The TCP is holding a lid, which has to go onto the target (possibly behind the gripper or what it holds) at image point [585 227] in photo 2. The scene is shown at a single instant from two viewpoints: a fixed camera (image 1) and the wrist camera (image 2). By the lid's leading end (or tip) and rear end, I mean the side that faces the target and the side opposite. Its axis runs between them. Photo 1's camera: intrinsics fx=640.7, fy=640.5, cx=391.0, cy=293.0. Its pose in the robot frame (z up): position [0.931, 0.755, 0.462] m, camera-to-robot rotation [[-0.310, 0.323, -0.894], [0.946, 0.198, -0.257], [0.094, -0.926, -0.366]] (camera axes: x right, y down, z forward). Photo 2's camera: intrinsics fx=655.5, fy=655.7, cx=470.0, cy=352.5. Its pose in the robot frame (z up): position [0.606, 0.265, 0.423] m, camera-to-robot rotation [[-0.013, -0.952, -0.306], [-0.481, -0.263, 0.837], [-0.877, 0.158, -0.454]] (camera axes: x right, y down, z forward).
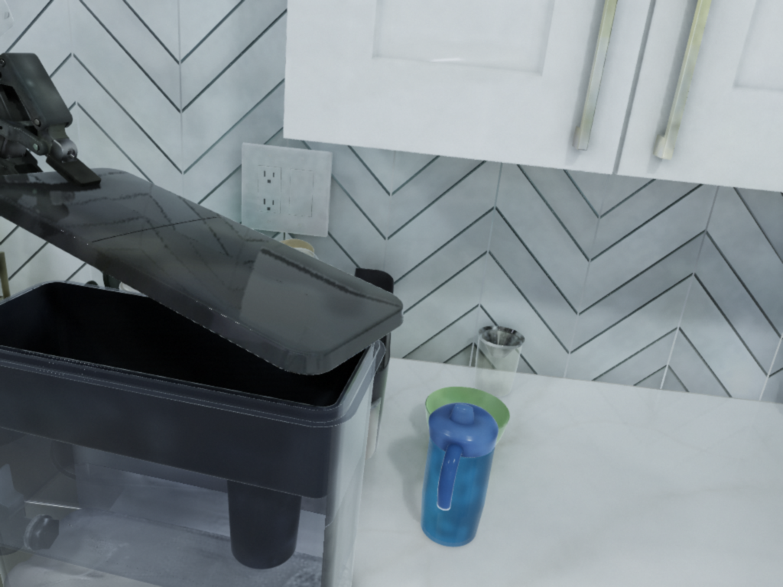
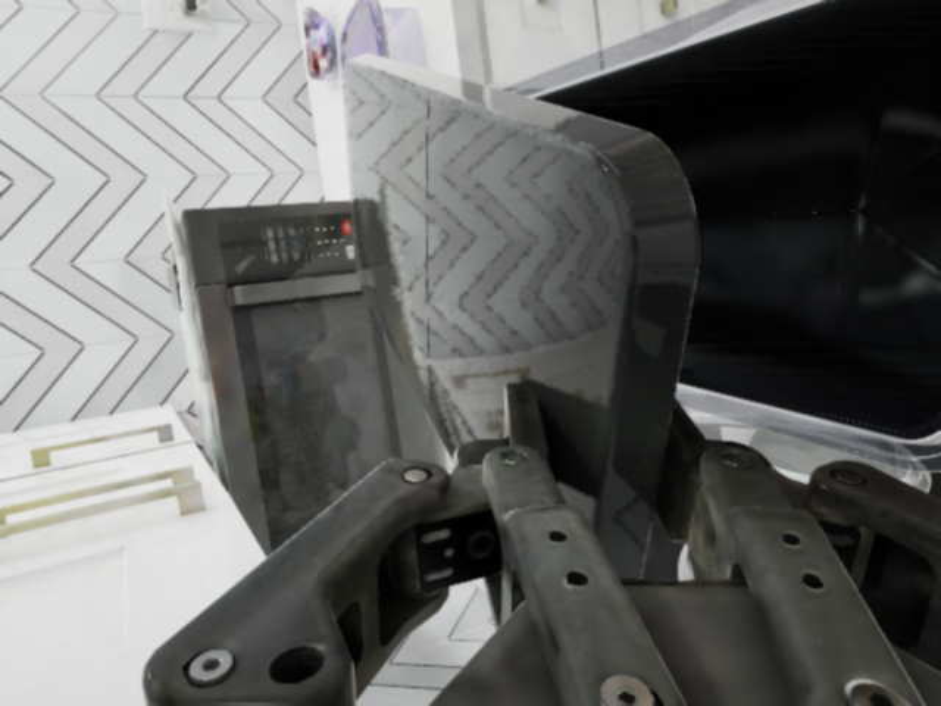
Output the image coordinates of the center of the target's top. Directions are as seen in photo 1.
[170, 335]
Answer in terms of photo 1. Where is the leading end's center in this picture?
[188, 256]
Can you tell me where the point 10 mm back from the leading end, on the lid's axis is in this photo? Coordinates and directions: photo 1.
[190, 243]
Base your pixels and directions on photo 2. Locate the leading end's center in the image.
[444, 254]
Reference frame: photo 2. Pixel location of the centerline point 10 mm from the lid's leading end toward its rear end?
[419, 257]
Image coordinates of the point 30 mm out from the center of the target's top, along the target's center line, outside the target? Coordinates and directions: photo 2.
[525, 232]
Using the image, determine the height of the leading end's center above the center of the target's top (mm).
60.9 mm
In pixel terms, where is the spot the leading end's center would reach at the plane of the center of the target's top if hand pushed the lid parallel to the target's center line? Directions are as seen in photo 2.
[568, 242]
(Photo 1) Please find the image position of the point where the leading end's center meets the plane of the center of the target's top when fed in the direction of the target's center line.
[190, 334]
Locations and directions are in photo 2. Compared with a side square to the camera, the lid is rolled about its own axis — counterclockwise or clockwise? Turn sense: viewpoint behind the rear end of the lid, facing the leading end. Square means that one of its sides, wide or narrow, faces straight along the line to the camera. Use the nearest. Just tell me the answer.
Clockwise
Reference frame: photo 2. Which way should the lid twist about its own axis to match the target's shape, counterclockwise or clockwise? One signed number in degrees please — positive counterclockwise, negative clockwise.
16
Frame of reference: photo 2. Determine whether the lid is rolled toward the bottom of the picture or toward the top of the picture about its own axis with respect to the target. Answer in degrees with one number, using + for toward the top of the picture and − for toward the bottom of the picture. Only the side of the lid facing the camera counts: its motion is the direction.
-16
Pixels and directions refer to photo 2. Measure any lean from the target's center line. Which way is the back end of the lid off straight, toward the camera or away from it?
Away from the camera, by 10°.
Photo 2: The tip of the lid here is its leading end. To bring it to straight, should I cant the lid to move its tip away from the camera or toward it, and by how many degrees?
Tip away from the camera, 10°
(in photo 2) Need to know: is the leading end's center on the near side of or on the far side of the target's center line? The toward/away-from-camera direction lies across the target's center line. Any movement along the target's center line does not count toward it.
Far side
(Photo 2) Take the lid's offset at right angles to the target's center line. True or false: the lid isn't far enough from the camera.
False
